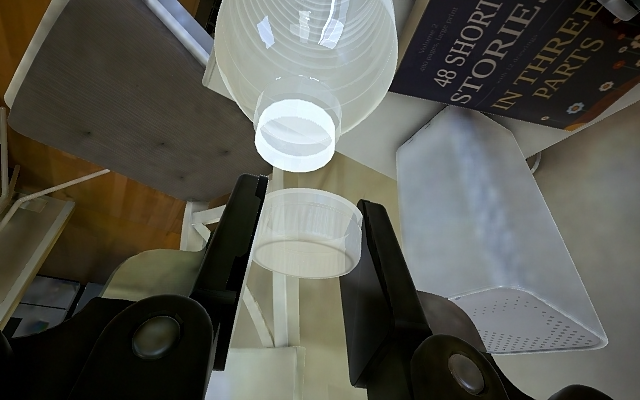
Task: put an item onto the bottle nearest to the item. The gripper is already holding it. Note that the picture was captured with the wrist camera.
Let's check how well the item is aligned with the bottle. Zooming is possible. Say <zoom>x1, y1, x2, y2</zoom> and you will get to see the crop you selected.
<zoom>170, 20, 430, 280</zoom>
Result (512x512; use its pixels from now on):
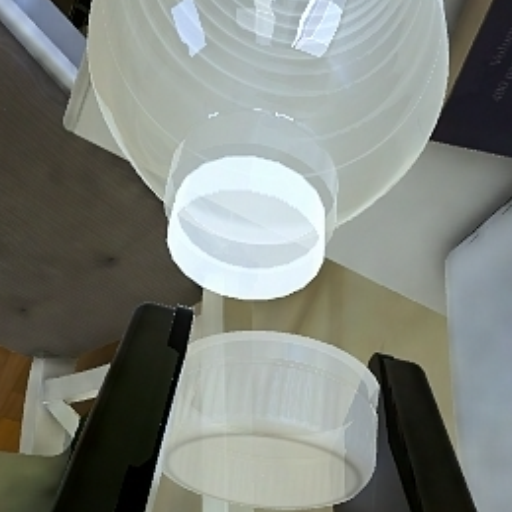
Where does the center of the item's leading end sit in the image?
(272,392)
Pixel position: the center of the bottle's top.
(245,251)
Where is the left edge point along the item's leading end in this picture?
(165,378)
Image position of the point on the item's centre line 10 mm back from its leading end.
(263,464)
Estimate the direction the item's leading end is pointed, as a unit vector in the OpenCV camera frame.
[0.08, -0.83, 0.54]
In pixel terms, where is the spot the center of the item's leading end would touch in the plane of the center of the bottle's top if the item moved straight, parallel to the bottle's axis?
(282,282)
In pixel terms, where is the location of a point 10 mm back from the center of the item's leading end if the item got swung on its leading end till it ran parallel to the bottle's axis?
(265,464)
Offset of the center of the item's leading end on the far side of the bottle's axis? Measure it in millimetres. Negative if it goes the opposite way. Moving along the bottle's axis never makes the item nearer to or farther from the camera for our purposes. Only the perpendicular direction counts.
5.5
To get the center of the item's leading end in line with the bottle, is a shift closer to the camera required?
Yes
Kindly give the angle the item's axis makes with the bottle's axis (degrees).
1°
